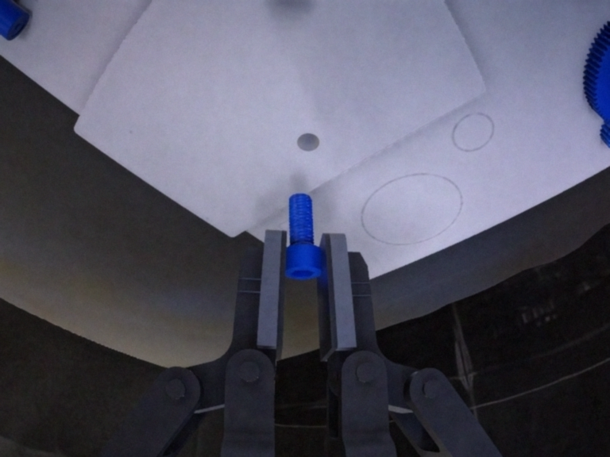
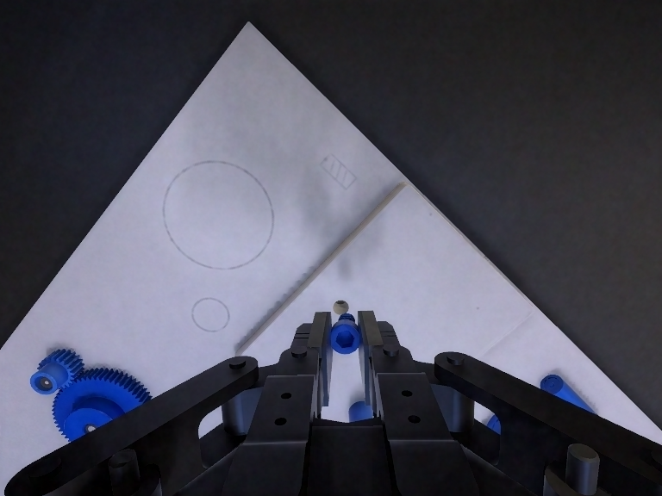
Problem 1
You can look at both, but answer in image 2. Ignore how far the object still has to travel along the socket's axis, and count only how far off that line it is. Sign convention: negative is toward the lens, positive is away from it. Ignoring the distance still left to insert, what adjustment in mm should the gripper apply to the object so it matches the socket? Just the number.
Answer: 5.9
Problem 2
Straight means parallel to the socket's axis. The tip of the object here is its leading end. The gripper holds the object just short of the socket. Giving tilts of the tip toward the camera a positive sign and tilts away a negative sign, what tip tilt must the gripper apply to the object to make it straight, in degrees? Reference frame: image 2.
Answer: +13°
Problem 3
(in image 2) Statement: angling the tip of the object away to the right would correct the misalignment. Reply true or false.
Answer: false
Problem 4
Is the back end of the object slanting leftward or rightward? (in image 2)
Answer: It slants leftward.
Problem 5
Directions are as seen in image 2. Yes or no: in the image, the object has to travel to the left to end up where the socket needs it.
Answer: Yes
